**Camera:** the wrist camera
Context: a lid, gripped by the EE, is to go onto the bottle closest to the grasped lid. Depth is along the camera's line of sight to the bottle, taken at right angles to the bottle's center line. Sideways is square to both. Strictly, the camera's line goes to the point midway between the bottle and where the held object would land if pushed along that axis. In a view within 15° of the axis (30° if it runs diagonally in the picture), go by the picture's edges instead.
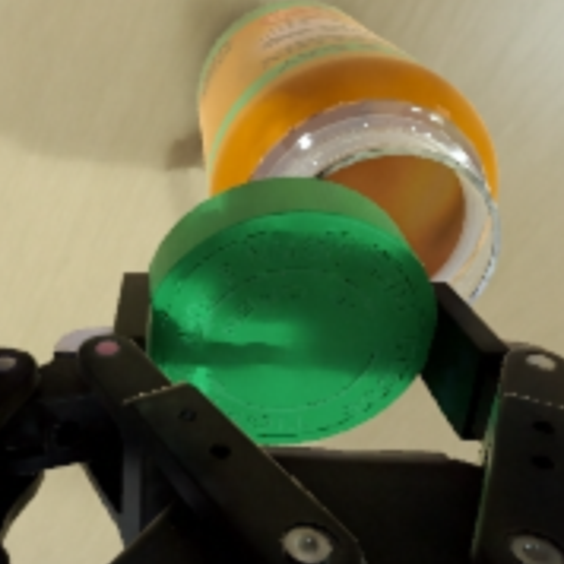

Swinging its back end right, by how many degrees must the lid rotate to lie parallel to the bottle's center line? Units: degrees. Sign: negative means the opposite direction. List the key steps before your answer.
Leading end at [276, 300]
10 mm back along its center line: [282, 323]
If it were straight, that would be at [282, 321]
The difference has a component of 0.2 px right
At about 4.04 px/mm, that's 0.2 / 4.04 = 0.0 mm
Its back end leans asin(0.0 / 10) = 0° that way
Answer: 0
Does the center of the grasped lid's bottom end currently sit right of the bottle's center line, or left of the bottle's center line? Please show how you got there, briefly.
Leading end at [276, 300], bottle at [381, 259]
Gap along the axis ≈ 7.6 mm
Pushed straight on, it lands at [272, 285]
Its miss has a component of 110.3 px left
Scale that way ≈ 3.81 px/mm
Offset = 110.3 / 3.81 = 29.0 mm
Answer: left
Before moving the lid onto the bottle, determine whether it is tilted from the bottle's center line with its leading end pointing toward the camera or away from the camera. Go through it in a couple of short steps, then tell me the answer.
If it were straight, the lid would be seen about 33° from end-on
It's seen about 36° from end-on
Its back end leans 36 - 33 = 3° away from the camera, so its leading end points toward the camera
Answer: toward
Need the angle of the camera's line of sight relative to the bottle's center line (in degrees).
33°
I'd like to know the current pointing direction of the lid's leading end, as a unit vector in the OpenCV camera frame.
[0.00, -0.52, 0.86]
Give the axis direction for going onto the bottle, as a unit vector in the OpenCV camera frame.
[0.03, -0.48, 0.88]
